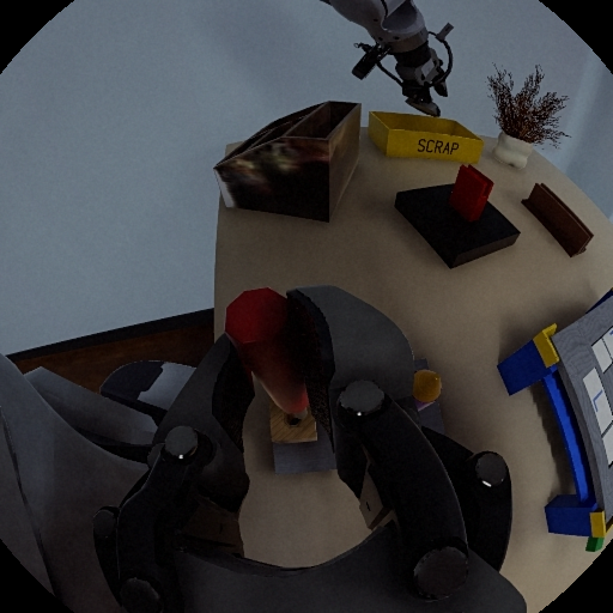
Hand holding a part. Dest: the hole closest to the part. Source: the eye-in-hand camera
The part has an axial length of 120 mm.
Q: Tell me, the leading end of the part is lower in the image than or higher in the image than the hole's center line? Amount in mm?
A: higher, 3 mm

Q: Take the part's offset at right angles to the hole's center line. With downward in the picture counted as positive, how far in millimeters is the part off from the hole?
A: -3 mm

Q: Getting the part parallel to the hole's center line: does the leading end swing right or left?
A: left

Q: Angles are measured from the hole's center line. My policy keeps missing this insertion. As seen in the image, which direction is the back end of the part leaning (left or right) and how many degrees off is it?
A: Left, 2 degrees

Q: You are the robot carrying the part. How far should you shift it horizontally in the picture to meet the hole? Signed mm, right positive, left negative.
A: -6 mm

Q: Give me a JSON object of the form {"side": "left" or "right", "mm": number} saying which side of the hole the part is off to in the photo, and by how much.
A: {"side": "right", "mm": 6}

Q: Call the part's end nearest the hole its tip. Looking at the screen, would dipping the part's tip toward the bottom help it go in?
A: No
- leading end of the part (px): (301, 413)
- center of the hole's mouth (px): (291, 417)
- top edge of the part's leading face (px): (301, 407)
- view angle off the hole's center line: 11 deg
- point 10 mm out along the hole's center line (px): (290, 415)

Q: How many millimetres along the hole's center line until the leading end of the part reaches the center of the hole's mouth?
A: Can't tell exactly from nearly end-on: about 0 to 17 mm. A side view would help.
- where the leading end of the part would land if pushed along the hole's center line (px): (301, 413)
